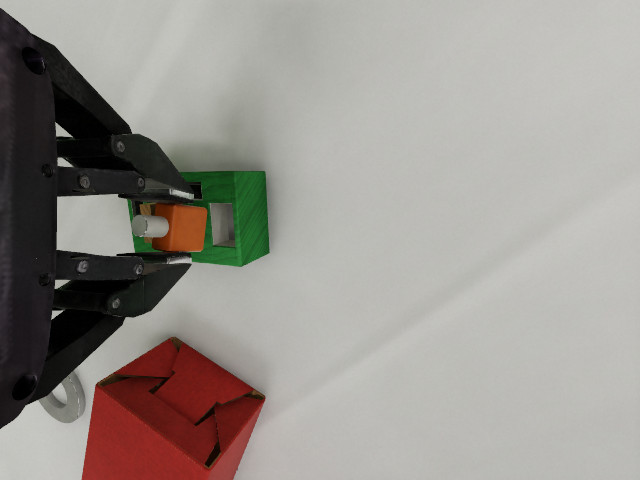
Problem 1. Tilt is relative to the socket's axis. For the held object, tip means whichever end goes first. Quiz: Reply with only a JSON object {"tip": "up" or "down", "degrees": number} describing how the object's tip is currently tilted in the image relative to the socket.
{"tip": "down", "degrees": 11.5}
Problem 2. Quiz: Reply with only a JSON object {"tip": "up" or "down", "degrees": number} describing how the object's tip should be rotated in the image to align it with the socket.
{"tip": "up", "degrees": 11.5}
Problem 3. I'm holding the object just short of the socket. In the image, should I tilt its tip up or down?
Up
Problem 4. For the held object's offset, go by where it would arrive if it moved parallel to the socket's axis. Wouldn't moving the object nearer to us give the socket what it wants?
Yes
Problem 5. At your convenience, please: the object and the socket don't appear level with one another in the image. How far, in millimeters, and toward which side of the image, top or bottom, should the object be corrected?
Toward the bottom, 1.3 mm
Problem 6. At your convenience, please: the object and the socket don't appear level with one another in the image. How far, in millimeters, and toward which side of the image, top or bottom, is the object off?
Toward the top, 1.3 mm
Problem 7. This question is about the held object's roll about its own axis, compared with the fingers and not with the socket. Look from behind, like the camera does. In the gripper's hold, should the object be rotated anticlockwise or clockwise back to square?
It should be rotated anticlockwise by 5.5 degrees.
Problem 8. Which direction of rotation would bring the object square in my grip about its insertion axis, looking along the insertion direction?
Counterclockwise
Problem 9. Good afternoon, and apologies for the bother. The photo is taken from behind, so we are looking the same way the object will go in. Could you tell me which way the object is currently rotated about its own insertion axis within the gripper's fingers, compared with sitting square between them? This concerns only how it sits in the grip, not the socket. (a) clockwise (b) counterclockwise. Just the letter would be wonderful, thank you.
a
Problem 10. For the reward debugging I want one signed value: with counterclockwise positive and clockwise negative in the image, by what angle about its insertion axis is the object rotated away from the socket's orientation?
-4.6°
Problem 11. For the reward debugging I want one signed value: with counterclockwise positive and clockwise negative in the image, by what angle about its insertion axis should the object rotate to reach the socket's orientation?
4.6°
